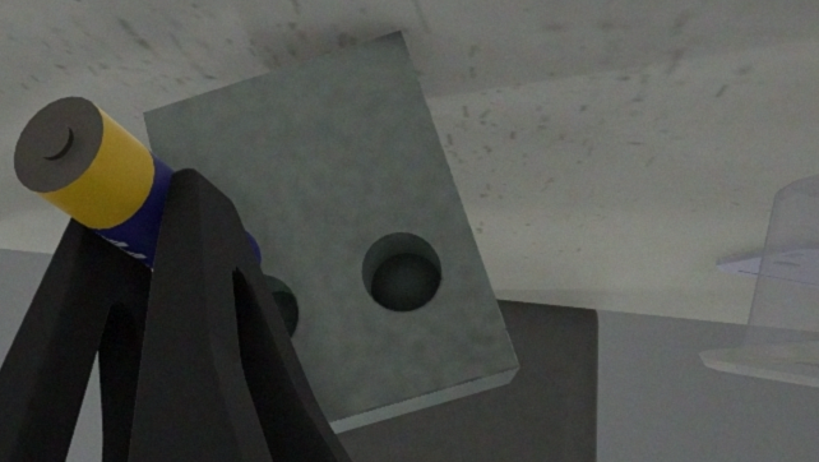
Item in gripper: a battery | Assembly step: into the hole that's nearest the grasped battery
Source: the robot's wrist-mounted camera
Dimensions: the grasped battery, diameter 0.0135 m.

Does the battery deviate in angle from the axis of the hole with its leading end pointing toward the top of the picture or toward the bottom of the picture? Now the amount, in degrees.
9° down

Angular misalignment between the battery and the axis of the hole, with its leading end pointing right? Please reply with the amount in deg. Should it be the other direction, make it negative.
13

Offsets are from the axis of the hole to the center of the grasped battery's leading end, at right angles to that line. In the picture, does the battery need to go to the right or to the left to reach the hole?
It needs to go to the right.

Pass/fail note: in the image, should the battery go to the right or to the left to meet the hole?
To the right

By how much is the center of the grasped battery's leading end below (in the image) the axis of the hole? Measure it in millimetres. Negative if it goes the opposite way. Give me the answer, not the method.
-5.1

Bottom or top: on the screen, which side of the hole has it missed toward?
top

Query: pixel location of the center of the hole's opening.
(259, 314)

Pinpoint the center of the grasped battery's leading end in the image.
(225, 266)

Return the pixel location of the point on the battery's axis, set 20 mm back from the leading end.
(166, 223)

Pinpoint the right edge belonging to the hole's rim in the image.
(298, 313)

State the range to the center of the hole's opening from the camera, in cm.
18.2 cm

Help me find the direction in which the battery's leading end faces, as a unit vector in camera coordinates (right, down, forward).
[0.40, 0.47, 0.79]

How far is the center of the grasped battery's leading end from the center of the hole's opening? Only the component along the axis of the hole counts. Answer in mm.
Can't tell exactly when looking along the axis: roughly 14 to 33 mm. A look from the side would settle it.

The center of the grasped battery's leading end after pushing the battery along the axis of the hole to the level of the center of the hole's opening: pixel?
(251, 286)

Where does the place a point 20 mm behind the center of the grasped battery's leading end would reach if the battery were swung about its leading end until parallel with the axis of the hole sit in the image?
(194, 241)

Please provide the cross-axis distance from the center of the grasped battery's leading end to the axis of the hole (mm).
5.4

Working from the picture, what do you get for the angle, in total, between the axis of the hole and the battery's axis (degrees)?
16
